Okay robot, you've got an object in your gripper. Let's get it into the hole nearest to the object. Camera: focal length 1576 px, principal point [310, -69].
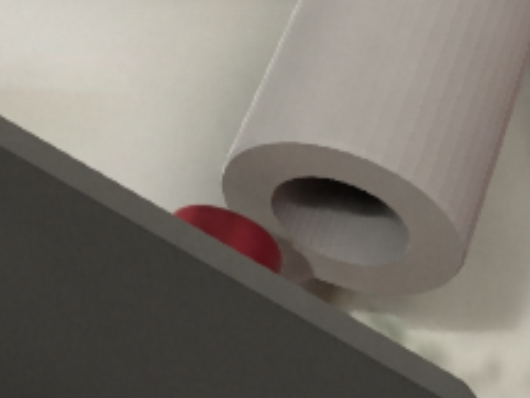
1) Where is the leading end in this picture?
[232, 226]
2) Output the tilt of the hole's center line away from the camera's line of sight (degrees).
60.0
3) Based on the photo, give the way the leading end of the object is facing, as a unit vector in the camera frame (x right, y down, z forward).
[0.32, -0.71, 0.62]
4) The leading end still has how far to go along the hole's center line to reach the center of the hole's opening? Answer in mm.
2.1 mm
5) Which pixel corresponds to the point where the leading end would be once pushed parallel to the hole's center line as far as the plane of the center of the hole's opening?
[241, 204]
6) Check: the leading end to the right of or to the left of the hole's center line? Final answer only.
left
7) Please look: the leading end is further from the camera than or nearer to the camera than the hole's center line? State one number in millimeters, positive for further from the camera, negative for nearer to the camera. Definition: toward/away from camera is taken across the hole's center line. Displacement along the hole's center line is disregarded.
+3.6
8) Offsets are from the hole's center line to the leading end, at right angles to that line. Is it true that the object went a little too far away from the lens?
Yes
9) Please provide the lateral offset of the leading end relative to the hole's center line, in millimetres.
8.6
